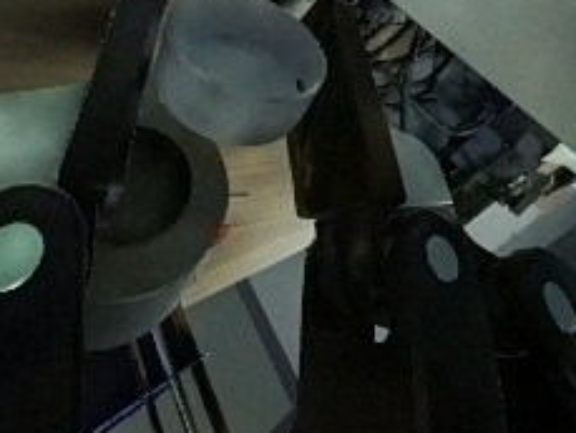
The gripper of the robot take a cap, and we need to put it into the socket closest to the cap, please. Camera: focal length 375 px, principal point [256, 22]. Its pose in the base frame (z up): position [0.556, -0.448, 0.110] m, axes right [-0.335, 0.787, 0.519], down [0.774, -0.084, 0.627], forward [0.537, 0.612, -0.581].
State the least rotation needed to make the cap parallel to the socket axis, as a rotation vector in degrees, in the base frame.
[0, 0, 0]
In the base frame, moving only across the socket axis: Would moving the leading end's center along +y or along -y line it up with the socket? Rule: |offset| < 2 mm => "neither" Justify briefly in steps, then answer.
Move right ≈ -12.8 mm, along [0.00, 0.77, 0.63]
Move farther from the camera ≈ -2.0 mm, along [0.00, 0.63, -0.77]
y: -12.8 × 0.77 + -2.0 × 0.63 = -11.1 mm
Answer: -y
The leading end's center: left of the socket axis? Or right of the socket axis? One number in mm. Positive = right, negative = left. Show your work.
Leading end at [229, 84], socket at [128, 177]
Gap along the axis ≈ 34.2 mm
Pushed straight in, it lands at [186, 185]
Its miss has a component of 56.8 px right
Scale that way ≈ 4.43 px/mm
Offset = 56.8 / 4.43 = 12.8 mm
Answer: 12.8
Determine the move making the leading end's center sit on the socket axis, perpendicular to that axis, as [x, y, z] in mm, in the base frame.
[0.0, -11.2, -6.6]
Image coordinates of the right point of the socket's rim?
[190, 195]
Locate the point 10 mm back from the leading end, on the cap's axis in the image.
[247, 43]
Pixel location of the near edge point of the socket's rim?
[100, 243]
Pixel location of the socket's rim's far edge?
[150, 127]
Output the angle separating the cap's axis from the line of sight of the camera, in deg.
47 deg
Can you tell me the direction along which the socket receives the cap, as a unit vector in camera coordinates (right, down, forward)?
[-0.33, 0.77, 0.54]
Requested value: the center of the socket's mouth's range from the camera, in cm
9.5 cm
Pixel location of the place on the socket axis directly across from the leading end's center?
[158, 68]
